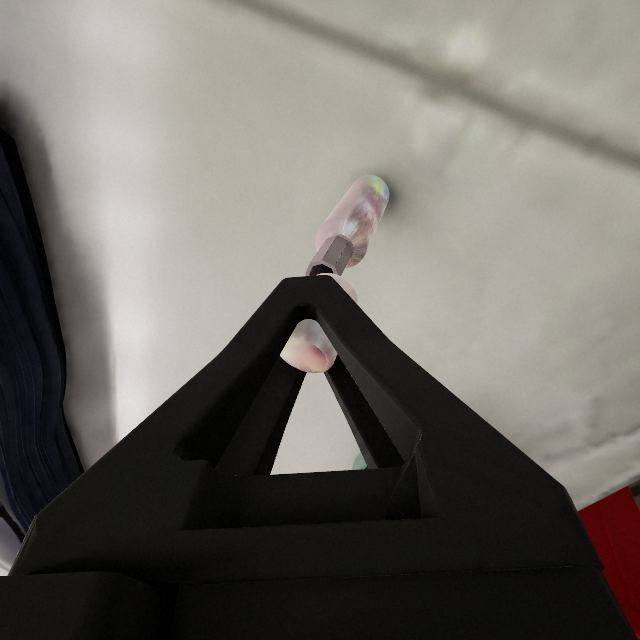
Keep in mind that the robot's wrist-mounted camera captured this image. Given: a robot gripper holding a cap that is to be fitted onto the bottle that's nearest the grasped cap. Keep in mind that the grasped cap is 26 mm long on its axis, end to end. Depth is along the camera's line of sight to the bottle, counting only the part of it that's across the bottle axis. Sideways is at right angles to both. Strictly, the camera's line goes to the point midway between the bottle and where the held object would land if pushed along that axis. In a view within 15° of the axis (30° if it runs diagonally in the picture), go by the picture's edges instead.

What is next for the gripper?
Swing the cap's rear end 12° nearer to the camera, pivoting on its leading end. Move the cap 5.8 mm to the left and 7.1 mm further from the camera. Then push it straight on.
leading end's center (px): (333,292)
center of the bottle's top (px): (322,276)
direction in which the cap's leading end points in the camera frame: [0.33, -0.69, 0.64]
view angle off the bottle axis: 33°
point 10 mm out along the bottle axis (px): (314,289)
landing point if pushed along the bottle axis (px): (344,268)
